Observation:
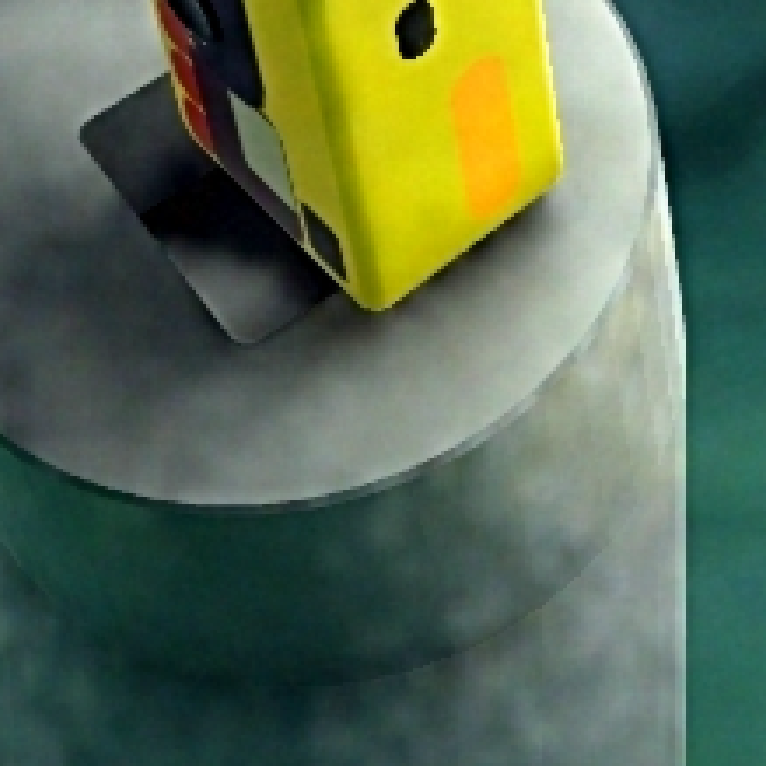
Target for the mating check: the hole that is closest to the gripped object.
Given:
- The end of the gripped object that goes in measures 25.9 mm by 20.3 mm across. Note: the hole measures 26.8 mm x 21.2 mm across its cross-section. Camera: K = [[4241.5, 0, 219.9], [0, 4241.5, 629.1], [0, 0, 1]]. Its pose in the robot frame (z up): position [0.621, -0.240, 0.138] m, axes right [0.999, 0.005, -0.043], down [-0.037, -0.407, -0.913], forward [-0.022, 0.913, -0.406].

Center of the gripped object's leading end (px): (374, 158)
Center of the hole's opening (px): (265, 170)
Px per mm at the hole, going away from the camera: 10.1
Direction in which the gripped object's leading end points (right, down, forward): [0.15, 0.48, 0.87]
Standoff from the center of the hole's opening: 1.4 mm
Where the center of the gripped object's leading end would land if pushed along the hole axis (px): (376, 168)
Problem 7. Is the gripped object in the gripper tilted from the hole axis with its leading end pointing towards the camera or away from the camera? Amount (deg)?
0°
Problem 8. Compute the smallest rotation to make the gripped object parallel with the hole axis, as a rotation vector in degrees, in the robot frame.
[1, -1, -1]
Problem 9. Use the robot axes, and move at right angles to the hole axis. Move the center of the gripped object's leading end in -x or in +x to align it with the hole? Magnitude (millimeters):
-x, 9.0 mm
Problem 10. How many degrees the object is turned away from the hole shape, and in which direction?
6° counterclockwise
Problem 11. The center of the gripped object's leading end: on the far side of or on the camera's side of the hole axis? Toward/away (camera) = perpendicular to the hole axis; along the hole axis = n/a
Camera's side
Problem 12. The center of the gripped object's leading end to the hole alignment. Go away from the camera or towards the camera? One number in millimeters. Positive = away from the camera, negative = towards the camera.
2.6
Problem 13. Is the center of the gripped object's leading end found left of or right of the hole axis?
Right
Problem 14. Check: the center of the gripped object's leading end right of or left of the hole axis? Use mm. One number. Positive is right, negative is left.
8.7
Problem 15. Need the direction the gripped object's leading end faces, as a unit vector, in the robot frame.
[0.11, 0.60, -0.79]
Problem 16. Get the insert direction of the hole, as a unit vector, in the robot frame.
[0.13, 0.60, -0.79]
